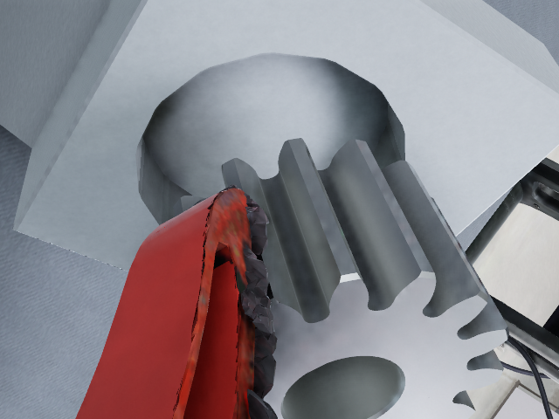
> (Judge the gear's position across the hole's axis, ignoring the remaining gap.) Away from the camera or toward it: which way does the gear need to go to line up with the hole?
away
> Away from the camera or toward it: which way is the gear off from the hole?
toward
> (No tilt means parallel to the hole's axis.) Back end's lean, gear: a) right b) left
a
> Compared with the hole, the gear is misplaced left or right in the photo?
Right
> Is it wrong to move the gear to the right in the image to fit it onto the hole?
Yes
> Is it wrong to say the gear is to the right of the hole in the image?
No
